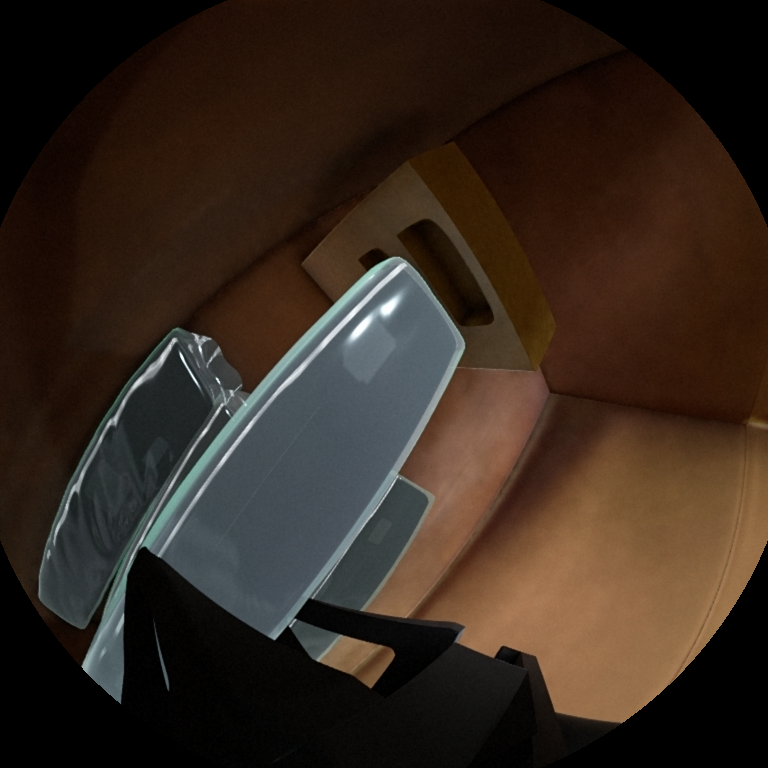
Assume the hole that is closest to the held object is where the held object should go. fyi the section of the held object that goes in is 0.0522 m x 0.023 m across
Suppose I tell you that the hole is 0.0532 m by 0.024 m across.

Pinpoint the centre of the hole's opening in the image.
[449, 277]

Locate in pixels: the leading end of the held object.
[423, 308]

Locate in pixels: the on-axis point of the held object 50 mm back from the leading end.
[351, 400]

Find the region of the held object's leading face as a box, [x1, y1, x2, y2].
[373, 256, 464, 352]

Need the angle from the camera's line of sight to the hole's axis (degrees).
47.5 degrees

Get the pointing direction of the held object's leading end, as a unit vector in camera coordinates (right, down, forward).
[0.56, -0.75, 0.35]

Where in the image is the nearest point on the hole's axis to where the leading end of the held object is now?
[432, 295]

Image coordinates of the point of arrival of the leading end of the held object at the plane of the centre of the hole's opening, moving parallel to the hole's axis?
[439, 290]

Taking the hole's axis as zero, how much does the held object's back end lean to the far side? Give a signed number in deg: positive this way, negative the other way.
-3.1

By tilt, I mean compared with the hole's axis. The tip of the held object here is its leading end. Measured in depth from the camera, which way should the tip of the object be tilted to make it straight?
Toward the camera

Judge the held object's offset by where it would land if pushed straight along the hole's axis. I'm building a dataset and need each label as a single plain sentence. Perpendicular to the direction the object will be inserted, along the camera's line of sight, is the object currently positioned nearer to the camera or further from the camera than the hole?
It is positioned further from the camera.

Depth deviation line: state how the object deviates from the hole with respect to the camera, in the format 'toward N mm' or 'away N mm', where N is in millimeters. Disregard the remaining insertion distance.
away 11.0 mm
